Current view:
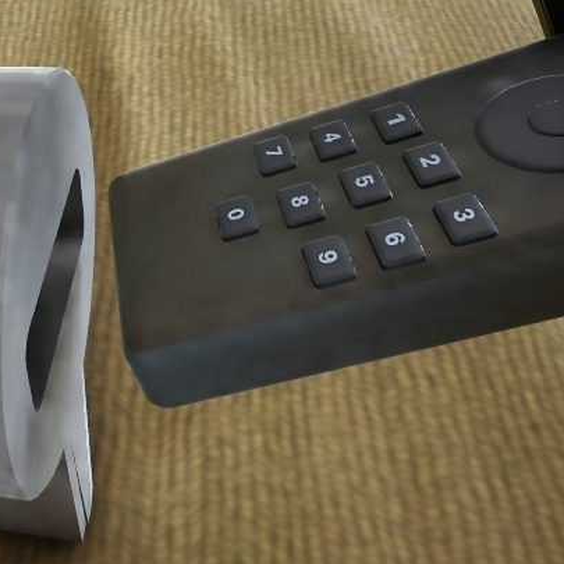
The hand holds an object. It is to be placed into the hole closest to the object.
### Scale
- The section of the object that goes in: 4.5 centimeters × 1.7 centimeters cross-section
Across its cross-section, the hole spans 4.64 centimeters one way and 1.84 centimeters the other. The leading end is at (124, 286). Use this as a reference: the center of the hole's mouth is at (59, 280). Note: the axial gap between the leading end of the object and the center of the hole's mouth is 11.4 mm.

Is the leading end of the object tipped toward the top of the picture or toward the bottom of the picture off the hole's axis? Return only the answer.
down
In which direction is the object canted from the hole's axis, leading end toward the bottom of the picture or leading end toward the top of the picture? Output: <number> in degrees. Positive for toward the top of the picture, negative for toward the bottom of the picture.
-20
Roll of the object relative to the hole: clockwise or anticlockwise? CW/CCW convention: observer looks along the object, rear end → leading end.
anticlockwise
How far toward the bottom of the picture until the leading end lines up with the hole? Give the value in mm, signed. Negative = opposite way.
0
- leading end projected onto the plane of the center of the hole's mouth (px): (59, 281)
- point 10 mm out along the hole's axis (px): (115, 285)
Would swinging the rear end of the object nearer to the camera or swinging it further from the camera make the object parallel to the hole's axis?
further
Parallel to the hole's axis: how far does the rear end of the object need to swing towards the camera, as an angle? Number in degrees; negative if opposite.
-4
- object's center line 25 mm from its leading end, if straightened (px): (275, 298)
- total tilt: 20 degrees
